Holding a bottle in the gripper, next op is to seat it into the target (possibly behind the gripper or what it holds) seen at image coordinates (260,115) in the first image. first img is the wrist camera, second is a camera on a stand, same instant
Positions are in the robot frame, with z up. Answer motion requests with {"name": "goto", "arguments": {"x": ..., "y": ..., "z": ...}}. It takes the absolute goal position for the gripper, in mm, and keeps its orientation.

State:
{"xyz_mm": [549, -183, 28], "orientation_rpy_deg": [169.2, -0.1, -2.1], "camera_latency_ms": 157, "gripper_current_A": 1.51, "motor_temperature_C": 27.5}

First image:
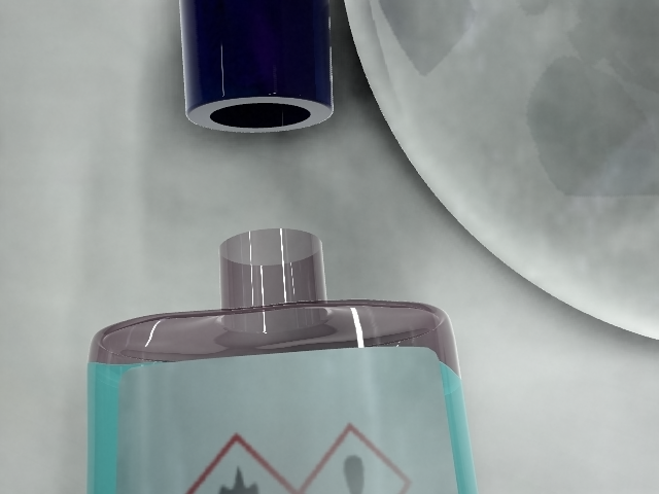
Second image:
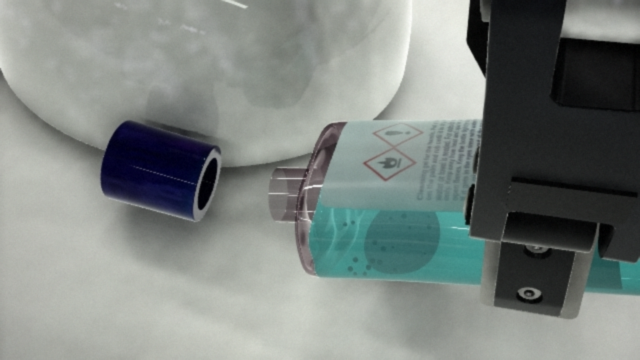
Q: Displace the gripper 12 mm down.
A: {"name": "goto", "arguments": {"x": 549, "y": -183, "z": 16}}
